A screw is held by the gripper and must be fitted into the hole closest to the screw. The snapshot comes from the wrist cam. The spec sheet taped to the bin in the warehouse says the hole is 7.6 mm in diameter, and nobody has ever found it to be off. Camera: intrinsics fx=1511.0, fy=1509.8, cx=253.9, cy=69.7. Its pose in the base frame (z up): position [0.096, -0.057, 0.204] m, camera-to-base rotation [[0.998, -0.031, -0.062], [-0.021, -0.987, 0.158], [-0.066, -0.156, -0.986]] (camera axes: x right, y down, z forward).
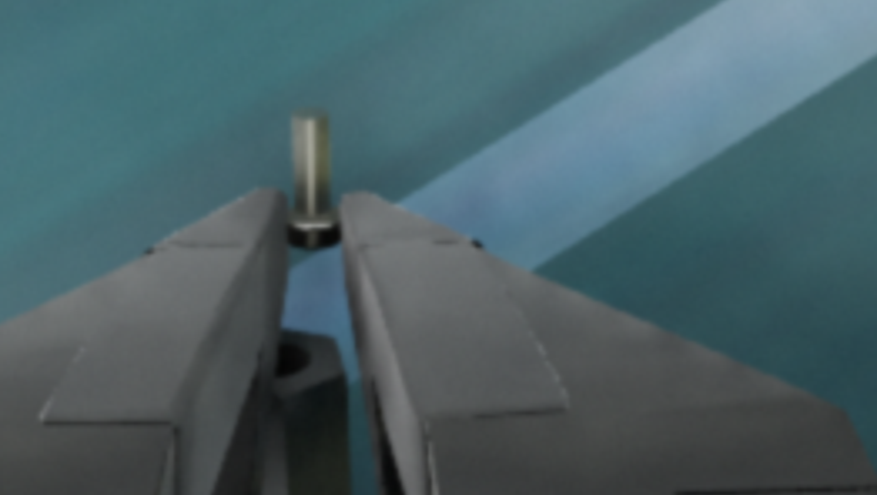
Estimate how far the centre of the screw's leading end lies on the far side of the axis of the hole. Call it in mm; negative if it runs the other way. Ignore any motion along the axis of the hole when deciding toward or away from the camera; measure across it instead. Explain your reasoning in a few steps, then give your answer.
Leading end at [314, 238], hole at [275, 359]
Gap along the axis ≈ 10.3 mm
Pushed straight in, it lands at [318, 323]
Its miss has a component of 34.8 px to the far side
Scale that way ≈ 4.29 px/mm
Offset = 34.8 / 4.29 = 8.1 mm
Final answer: 8.1
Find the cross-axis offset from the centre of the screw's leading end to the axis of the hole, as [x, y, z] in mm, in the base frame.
[-4.4, -3.7, 7.4]
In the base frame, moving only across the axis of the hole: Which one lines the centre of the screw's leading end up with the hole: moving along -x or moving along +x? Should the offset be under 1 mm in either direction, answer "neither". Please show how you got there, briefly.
Move right ≈ -4.8 mm, along [1.00, 0.02, -0.04]
Move to the far side ≈ -8.1 mm, along [-0.04, 0.44, -0.90]
x: -4.8 × 1.0 + -8.1 × -0.04 = -4.5 mm
Final answer: -x
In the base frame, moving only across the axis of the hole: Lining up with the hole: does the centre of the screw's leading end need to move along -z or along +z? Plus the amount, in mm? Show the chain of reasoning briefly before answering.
Move right ≈ -4.8 mm, along [1.00, 0.02, -0.04]
Move to the far side ≈ -8.1 mm, along [-0.04, 0.44, -0.90]
z: -4.8 × -0.04 + -8.1 × -0.9 = 7.5 mm
Final answer: 7.5 mm +z
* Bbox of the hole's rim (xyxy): [239, 343, 311, 377]
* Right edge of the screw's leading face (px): [345, 237]
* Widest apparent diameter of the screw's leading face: 62 px
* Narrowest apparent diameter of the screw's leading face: 25 px
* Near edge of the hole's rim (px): [275, 377]
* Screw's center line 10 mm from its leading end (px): [312, 153]
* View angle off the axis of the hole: 62°
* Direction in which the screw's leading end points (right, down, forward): [0.04, 0.95, 0.30]
